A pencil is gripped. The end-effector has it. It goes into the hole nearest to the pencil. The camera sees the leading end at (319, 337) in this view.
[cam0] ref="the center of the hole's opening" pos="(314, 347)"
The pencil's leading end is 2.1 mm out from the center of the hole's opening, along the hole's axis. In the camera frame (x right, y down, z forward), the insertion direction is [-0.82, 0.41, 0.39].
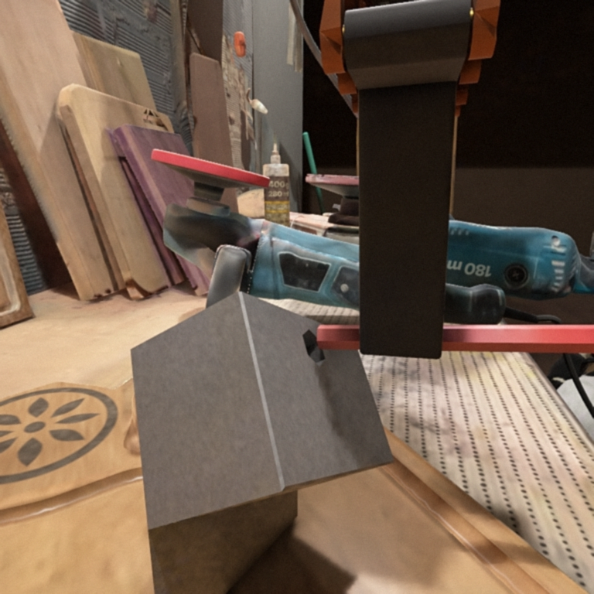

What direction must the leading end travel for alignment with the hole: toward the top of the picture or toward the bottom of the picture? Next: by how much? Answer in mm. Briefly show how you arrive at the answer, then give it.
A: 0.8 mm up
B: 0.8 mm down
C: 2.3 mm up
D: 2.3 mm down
Leading end at (319, 337), hole at (314, 347)
Gap along the axis ≈ 2.1 mm
Pushed straight in, it lands at (313, 339)
Its miss has a component of 7.4 px toward the top of the picture
Scale that way ≈ 3.27 px/mm
Offset = 7.4 / 3.27 = 2.3 mm
Final answer: D

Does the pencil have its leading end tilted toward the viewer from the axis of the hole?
yes

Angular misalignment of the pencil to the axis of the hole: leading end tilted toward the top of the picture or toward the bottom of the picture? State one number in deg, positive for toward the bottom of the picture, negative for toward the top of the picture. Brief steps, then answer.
Leading end at (319, 337)
50 mm back along its center line: (495, 338)
If it were straight, that would be at (479, 266)
The difference has a component of 74.6 px toward the bottom of the picture
At about 3.76 px/mm, that's 74.6 / 3.76 = 19.8 mm
Its rear end leans asin(19.8 / 50) = 23° that way, so its leading end points toward the top of the picture
Final answer: -23

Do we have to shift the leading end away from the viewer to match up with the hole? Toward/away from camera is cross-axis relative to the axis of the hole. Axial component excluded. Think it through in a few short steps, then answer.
Leading end at (319, 337), hole at (314, 347)
Gap along the axis ≈ 2.1 mm
Pushed straight in, it lands at (313, 339)
Its miss has a component of 2.8 px away from the viewer
Scale that way ≈ 1.3 px/mm
Offset = 2.8 / 1.3 = 2.2 mm
Final answer: no
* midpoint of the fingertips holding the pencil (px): (400, 334)
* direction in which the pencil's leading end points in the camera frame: [-0.96, 0.02, 0.27]
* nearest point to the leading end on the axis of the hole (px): (319, 345)
